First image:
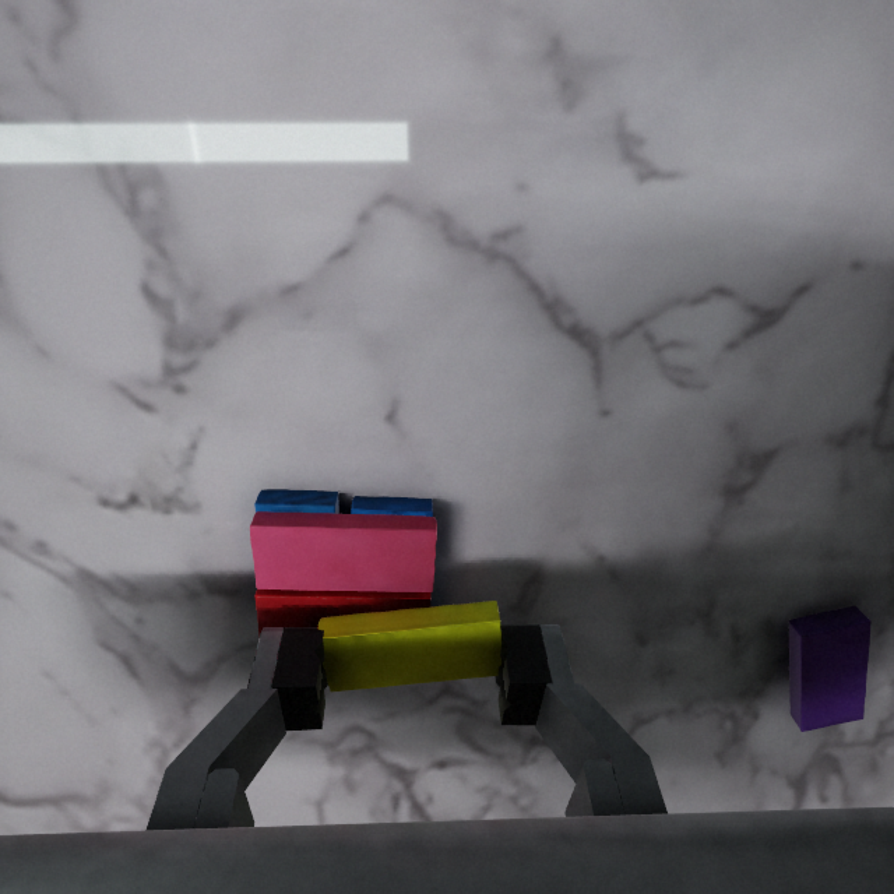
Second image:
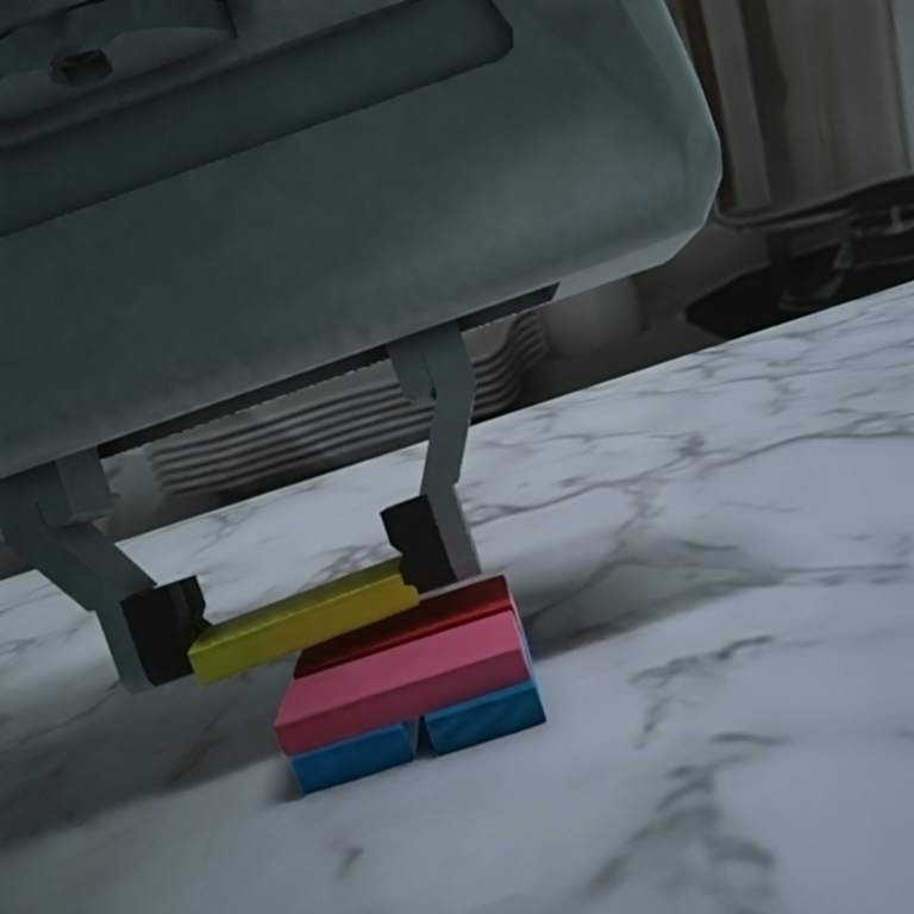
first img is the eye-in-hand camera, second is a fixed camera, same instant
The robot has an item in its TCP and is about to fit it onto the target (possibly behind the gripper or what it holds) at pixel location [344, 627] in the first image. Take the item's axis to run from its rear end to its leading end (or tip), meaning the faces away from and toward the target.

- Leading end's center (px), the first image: (412, 635)
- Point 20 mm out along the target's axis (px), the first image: (334, 692)
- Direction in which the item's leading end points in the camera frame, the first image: [-0.06, -0.52, 0.85]
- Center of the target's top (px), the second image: (403, 620)
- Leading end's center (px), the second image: (313, 633)
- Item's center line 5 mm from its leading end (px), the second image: (304, 609)
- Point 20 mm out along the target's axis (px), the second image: (369, 525)
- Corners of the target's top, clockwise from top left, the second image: (305, 637), (505, 572), (513, 602), (290, 674)
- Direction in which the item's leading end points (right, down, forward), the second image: [0.33, 0.94, 0.09]
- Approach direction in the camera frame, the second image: [0.31, 0.94, 0.16]
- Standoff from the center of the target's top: 3 mm
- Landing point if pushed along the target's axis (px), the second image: (319, 648)
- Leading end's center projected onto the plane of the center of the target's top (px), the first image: (412, 625)

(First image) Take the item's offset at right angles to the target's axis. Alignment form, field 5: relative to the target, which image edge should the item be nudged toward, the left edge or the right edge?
Left edge

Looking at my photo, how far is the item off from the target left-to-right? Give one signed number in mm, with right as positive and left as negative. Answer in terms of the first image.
+17 mm

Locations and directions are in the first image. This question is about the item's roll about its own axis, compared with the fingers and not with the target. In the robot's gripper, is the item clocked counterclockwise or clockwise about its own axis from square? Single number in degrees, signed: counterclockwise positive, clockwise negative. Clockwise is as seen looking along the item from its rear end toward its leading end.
+7

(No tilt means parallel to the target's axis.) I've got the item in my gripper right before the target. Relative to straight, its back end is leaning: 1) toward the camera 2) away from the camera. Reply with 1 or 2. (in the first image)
2

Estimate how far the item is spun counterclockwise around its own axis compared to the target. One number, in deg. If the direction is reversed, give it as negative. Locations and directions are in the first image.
+8

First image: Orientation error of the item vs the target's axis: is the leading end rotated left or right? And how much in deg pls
Left, 1 degree
